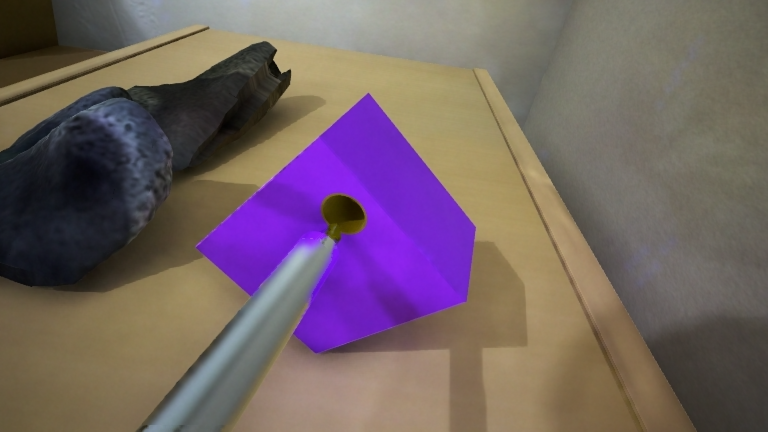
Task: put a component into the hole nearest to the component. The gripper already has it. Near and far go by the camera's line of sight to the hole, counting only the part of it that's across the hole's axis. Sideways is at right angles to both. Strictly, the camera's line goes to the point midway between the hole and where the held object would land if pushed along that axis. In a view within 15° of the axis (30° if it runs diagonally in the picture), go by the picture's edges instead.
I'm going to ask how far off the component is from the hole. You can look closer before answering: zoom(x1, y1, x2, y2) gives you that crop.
zoom(220, 150, 410, 340)
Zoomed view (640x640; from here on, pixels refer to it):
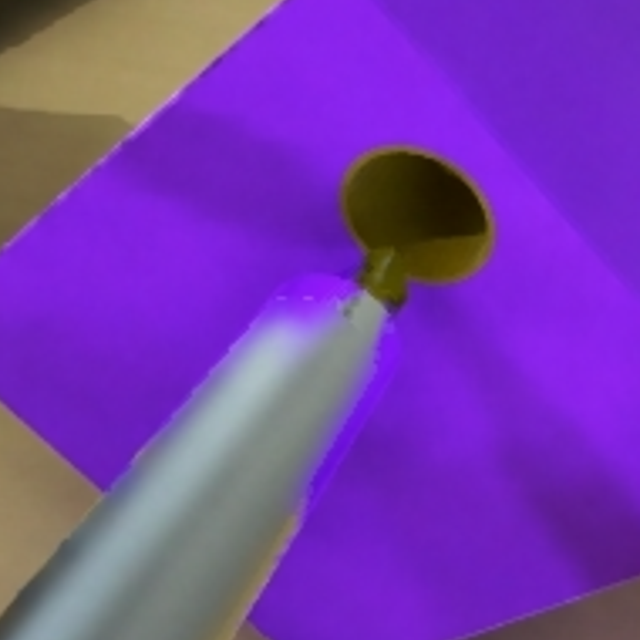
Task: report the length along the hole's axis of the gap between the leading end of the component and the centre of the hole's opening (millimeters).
1.1
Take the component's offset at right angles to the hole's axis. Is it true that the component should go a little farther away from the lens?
No
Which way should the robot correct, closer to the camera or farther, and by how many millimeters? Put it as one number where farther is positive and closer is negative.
-3.1 mm
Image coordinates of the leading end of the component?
(393, 252)
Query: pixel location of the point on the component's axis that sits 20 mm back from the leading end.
(275, 411)
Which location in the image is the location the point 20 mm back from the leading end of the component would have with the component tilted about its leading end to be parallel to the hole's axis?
(266, 443)
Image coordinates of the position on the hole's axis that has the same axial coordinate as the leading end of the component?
(410, 225)
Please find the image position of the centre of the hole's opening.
(416, 217)
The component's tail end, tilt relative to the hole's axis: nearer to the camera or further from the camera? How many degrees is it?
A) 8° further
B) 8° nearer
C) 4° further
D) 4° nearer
B
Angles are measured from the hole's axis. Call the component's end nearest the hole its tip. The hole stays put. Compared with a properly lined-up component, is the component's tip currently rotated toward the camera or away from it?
The tip is rotated 8° away from the camera.
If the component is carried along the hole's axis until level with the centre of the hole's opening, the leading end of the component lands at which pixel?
(399, 244)
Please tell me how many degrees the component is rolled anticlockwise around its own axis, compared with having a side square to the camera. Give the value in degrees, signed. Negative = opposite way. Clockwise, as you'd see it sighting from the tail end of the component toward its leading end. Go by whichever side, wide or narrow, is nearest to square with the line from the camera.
-15
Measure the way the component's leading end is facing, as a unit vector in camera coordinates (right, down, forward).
[0.23, -0.44, 0.87]
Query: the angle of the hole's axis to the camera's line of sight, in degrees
41
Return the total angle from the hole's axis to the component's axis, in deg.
8
